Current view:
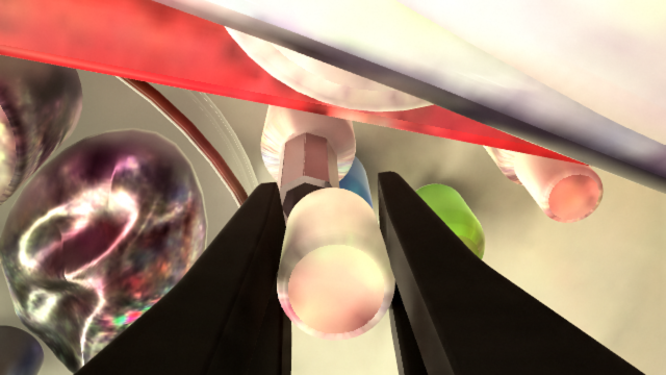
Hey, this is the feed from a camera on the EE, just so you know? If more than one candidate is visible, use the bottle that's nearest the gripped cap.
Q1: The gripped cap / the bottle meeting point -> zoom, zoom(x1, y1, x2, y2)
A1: zoom(180, 75, 480, 375)
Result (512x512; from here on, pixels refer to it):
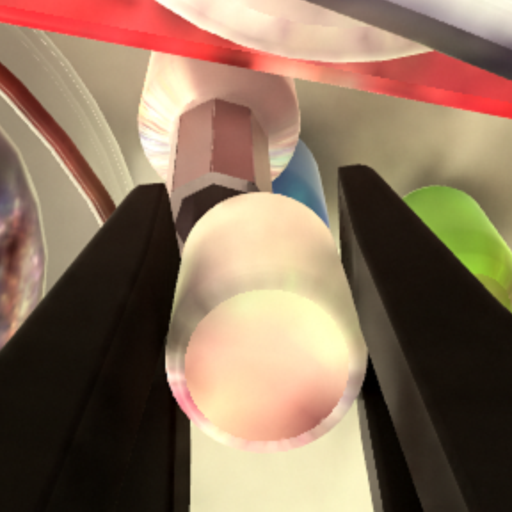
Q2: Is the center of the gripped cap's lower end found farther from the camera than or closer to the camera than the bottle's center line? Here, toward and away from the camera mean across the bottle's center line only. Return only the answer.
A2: farther
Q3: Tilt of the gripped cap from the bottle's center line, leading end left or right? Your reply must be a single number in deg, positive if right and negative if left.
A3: 0
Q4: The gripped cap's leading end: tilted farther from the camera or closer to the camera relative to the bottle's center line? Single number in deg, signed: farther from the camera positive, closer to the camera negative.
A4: 11
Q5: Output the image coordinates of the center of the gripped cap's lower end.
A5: [259, 264]
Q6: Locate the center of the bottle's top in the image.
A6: [217, 223]
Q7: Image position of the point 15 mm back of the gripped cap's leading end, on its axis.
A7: [263, 317]
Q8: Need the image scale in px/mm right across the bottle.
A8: 9.0
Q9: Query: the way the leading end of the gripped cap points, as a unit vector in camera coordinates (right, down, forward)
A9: [-0.02, -0.25, 0.97]
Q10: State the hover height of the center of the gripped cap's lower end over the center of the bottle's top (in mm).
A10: 5.8
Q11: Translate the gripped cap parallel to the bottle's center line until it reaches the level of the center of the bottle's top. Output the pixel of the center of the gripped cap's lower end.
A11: [258, 239]
